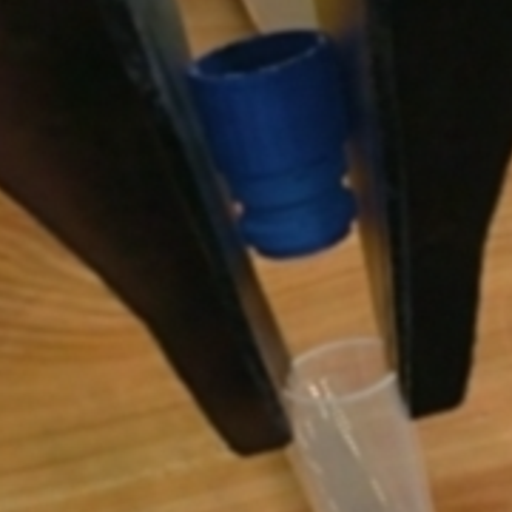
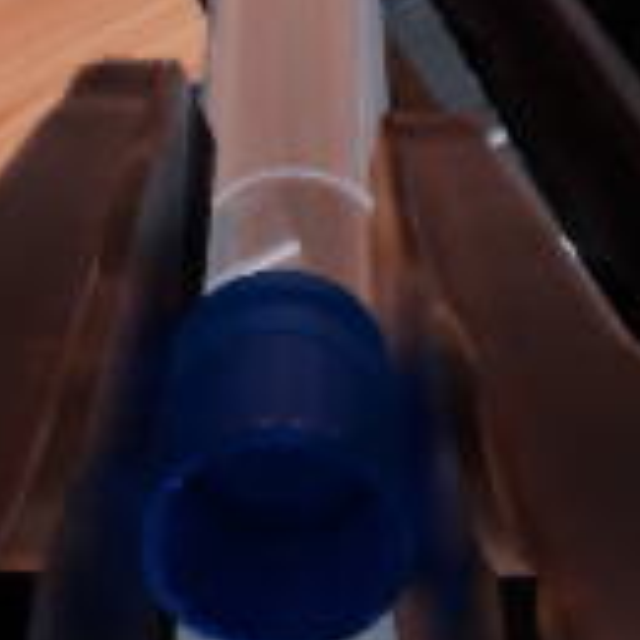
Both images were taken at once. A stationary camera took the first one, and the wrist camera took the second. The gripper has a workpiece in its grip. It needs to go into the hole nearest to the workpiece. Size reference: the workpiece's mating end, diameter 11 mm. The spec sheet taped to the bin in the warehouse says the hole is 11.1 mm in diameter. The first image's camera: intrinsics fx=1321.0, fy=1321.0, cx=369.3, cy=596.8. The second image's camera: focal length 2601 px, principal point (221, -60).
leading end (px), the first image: (303, 238)
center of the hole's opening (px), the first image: (340, 369)
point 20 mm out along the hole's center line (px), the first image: (292, 166)
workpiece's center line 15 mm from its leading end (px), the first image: (262, 73)
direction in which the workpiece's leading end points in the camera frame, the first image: [0.20, 0.78, 0.59]
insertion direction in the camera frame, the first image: [0.20, 0.78, 0.59]
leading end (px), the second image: (280, 345)
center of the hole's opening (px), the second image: (292, 262)
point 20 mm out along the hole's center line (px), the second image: (290, 475)
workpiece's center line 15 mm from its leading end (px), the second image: (276, 523)
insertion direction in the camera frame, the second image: [0.03, -0.42, 0.91]
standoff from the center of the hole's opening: 12.4 mm
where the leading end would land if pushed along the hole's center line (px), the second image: (282, 221)
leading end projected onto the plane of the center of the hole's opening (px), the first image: (332, 358)
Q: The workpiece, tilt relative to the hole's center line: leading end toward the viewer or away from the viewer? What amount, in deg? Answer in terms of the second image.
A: away, 0.2 degrees
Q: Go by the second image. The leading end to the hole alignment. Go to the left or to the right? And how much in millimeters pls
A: right, 0.6 mm
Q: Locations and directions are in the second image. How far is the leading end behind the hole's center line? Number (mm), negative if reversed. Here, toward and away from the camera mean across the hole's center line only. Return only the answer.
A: -2.7
